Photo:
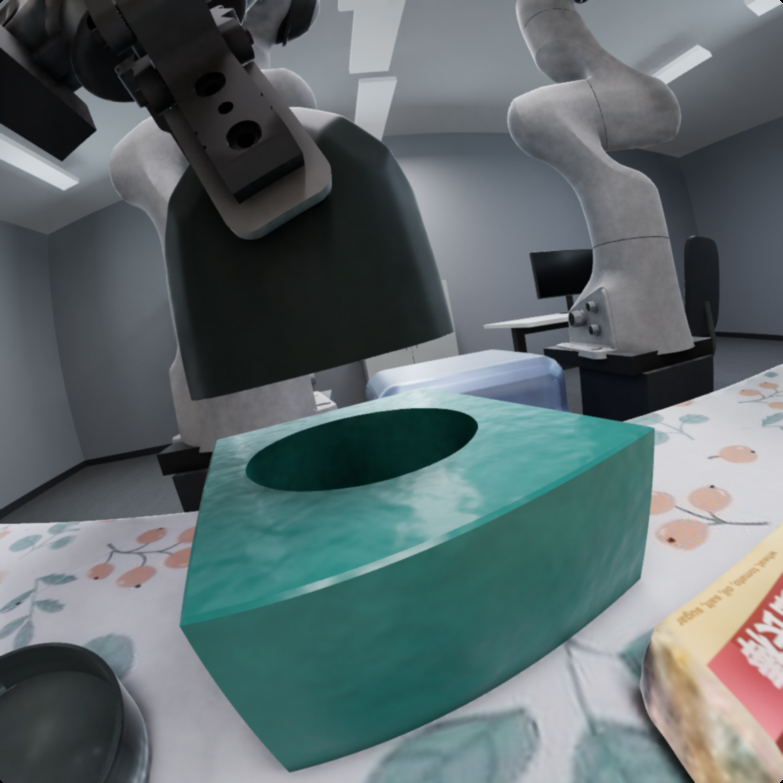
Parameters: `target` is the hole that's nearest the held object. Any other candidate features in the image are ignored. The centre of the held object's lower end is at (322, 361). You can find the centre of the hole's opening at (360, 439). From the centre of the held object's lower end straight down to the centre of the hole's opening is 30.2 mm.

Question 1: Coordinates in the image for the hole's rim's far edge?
(352, 416)
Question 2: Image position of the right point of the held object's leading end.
(447, 330)
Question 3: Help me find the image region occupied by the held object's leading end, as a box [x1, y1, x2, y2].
[191, 330, 454, 400]
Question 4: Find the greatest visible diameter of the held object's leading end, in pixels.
272
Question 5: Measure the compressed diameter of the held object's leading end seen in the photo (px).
13
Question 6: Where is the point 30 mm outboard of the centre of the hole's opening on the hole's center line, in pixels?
(342, 355)
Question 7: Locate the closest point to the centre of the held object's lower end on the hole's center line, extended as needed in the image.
(342, 354)
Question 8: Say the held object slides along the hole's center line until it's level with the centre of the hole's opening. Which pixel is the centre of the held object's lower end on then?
(343, 459)
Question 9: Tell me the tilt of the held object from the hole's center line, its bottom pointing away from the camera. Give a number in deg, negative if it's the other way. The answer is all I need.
-0.6
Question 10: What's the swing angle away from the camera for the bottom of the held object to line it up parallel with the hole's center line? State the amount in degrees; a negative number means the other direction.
+0.6
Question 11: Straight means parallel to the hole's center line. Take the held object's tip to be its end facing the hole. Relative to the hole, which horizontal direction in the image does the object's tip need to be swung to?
Left
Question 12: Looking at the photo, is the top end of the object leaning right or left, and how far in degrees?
Left, 3.1°
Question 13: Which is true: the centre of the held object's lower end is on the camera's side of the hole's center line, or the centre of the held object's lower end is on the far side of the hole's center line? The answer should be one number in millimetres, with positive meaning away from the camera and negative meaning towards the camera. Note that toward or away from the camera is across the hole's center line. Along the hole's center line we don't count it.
-18
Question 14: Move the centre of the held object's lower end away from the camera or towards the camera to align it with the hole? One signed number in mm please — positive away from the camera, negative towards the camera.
+18
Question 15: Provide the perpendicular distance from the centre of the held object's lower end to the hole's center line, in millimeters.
19
